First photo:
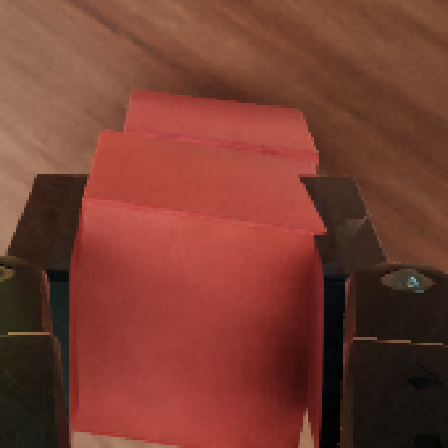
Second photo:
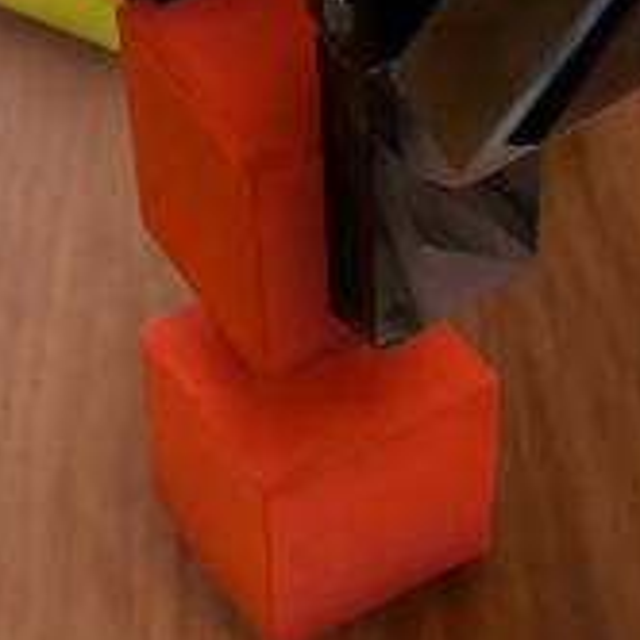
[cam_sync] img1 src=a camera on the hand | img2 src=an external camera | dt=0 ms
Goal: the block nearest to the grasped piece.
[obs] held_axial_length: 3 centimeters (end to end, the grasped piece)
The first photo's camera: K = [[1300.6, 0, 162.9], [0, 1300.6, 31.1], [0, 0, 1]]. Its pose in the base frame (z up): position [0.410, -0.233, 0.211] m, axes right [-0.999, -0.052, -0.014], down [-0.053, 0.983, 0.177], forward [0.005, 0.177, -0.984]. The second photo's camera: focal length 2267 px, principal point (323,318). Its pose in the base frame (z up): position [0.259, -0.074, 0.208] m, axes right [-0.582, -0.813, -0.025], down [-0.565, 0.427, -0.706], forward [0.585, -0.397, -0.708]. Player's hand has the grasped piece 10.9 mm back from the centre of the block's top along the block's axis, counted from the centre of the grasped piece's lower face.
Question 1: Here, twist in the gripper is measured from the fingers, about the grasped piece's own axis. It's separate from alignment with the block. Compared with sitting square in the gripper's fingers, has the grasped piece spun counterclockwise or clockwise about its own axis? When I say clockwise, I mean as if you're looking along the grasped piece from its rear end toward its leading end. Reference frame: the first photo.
Clockwise
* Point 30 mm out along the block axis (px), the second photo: (305,144)
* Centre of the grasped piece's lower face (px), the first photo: (191,244)
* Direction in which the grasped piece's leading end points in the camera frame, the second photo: [0.04, 0.70, 0.71]

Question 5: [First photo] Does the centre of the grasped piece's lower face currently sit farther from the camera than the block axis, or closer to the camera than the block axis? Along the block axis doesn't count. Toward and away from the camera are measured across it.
Closer

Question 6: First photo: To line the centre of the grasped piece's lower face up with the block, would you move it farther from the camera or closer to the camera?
Farther

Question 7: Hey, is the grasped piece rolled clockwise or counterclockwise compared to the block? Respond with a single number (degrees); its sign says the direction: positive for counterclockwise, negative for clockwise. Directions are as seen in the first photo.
-2

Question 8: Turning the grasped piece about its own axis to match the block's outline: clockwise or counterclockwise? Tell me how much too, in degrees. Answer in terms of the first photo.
2 deg counterclockwise

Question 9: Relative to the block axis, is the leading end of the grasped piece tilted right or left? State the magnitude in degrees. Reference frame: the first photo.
0 deg
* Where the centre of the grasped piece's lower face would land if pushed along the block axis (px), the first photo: (190,219)
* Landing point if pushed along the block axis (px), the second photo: (321,325)
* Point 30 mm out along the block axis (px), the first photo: (213,321)
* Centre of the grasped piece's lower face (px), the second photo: (319,254)
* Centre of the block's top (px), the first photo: (208,239)
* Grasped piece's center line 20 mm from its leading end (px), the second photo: (311,112)
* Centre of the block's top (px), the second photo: (314,351)
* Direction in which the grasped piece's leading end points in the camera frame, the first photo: [0.01, -0.19, 0.98]
